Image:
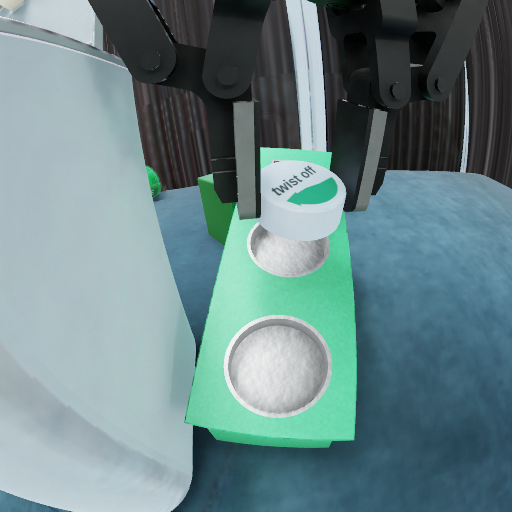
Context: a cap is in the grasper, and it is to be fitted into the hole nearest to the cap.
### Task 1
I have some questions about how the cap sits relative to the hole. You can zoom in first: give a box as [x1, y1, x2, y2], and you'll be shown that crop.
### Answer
[190, 130, 380, 320]
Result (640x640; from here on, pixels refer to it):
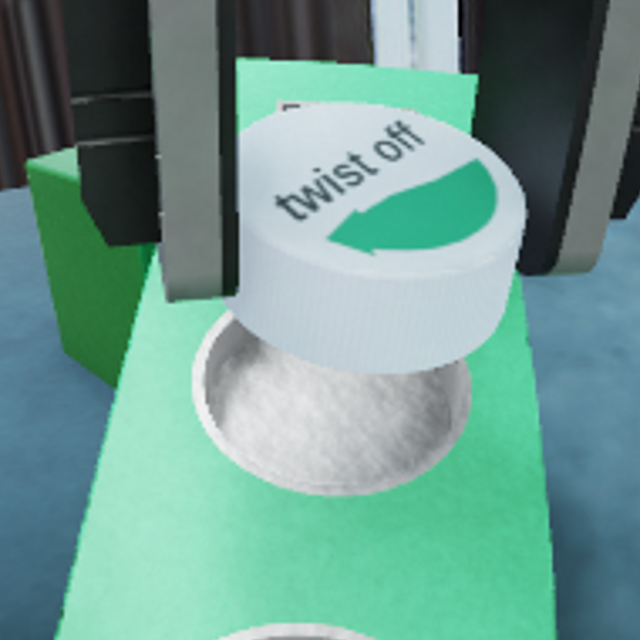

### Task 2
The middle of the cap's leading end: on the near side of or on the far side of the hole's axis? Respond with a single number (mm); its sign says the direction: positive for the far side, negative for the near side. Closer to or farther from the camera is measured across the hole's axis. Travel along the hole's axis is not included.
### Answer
-3

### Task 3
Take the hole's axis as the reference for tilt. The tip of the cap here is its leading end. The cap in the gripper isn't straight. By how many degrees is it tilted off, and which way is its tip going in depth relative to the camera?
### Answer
4°, tip toward the camera

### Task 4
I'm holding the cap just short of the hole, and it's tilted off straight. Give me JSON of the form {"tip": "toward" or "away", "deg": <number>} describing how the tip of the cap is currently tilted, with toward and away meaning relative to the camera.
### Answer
{"tip": "toward", "deg": 4}
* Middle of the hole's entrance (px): (333, 376)
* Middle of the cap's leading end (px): (360, 267)
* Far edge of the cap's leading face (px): (365, 186)
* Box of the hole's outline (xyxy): [203, 285, 461, 485]
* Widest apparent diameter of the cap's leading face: 298 px
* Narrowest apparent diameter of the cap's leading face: 186 px
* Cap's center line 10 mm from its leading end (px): (372, 193)
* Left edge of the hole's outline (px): (204, 363)
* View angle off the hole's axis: 40°
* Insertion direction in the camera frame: [0.04, 0.60, 0.80]
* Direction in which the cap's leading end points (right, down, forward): [-0.02, 0.65, 0.76]
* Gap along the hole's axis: 23 mm
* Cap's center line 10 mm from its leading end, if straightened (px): (367, 196)
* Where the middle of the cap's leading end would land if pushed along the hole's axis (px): (347, 395)
